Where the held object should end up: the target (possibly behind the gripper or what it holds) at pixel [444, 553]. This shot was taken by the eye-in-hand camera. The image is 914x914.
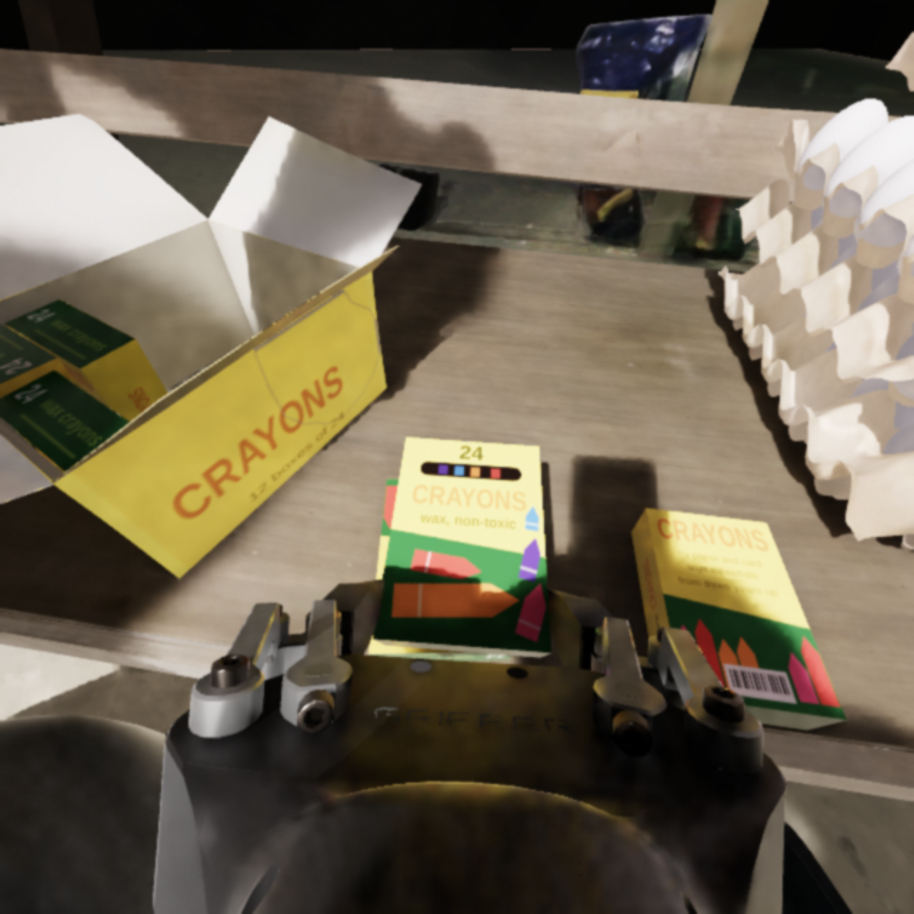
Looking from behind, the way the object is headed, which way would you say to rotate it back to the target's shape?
Counterclockwise.
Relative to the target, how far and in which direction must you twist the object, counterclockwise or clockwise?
Twist it 5° counterclockwise.
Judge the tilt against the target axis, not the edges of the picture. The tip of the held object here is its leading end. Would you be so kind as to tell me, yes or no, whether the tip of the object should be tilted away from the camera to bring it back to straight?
No
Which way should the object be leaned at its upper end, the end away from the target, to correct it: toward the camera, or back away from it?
Back away from it
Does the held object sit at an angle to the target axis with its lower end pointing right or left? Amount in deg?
0 degrees
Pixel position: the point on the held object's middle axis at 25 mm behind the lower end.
(470, 527)
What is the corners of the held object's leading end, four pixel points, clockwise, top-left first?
(412, 462), (532, 470), (540, 657), (385, 646)
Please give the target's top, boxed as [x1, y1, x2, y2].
[367, 478, 520, 654]
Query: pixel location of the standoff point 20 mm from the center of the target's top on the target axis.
(444, 535)
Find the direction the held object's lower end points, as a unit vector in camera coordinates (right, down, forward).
[-0.02, 0.55, 0.84]
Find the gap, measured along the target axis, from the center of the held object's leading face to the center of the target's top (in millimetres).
10.1 mm
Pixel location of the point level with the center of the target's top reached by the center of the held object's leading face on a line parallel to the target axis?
(466, 555)
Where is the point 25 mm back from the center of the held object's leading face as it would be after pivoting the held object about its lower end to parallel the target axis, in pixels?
(471, 522)
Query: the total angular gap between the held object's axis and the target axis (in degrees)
5 degrees
